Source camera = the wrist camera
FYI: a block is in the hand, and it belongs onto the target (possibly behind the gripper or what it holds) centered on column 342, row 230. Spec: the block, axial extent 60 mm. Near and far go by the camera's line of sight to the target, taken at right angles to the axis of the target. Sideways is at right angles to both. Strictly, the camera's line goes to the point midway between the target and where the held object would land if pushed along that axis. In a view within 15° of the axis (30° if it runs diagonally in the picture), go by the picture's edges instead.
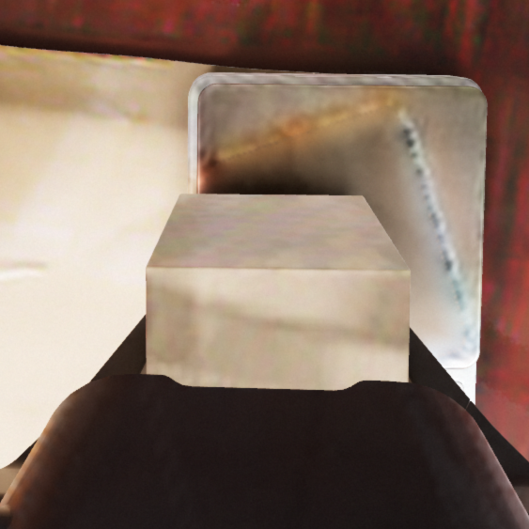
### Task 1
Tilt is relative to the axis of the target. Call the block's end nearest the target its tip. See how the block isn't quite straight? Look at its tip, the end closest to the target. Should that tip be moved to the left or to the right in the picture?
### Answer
Left

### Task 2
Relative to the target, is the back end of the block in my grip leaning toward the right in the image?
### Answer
No

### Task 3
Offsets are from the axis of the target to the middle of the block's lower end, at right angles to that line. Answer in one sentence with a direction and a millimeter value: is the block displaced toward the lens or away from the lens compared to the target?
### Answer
It is displaced 2.4 mm away from the lens.

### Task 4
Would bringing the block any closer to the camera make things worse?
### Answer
No

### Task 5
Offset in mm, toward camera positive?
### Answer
-2.4 mm

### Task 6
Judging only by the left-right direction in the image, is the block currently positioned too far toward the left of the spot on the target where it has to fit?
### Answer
Yes

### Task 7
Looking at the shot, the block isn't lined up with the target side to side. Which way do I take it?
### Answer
Right

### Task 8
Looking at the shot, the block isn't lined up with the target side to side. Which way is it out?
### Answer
Left
